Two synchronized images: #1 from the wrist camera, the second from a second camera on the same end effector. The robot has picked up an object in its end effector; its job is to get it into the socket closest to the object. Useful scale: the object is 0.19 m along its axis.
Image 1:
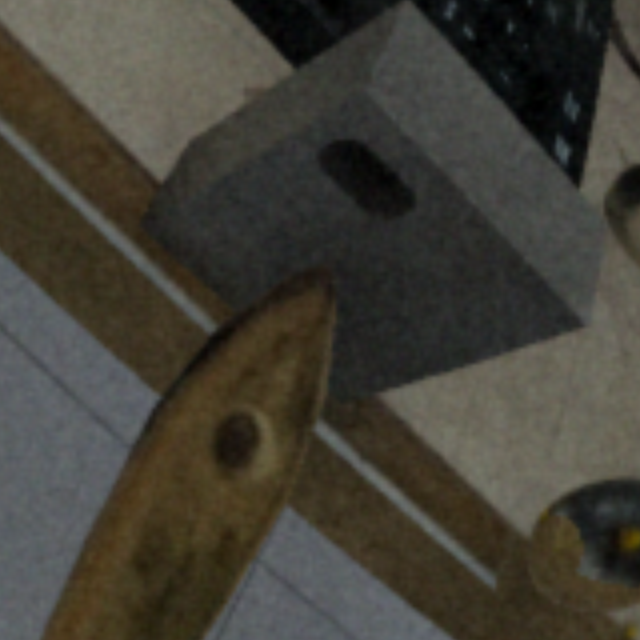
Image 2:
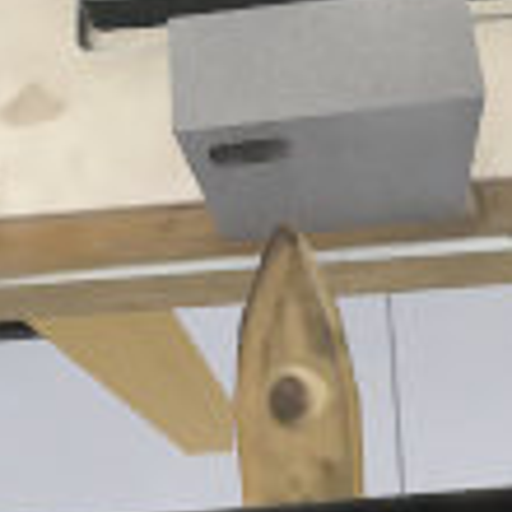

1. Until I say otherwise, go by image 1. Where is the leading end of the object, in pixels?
[321, 271]
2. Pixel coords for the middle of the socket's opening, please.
[366, 180]
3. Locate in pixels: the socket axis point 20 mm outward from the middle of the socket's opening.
[326, 274]
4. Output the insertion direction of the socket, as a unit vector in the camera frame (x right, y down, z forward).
[0.37, -0.64, 0.67]
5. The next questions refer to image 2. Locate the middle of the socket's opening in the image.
[251, 152]
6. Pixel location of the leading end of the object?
[284, 224]
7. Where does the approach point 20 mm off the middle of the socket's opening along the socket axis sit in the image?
[258, 251]
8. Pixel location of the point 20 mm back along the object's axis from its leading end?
[292, 327]
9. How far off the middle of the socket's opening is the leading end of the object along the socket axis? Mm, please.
11.7 mm
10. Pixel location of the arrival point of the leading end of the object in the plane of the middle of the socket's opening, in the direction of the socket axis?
[279, 169]
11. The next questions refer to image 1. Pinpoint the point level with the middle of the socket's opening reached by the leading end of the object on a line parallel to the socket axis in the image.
[343, 218]
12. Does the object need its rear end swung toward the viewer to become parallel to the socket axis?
Yes
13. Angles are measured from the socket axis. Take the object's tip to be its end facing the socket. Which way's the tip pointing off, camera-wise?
Toward the camera.
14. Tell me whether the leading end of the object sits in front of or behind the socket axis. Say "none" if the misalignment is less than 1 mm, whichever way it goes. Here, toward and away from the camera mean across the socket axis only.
Behind
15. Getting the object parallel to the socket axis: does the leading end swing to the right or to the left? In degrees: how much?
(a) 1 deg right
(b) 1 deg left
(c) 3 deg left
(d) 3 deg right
c
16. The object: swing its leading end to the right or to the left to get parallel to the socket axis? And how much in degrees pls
3 deg left
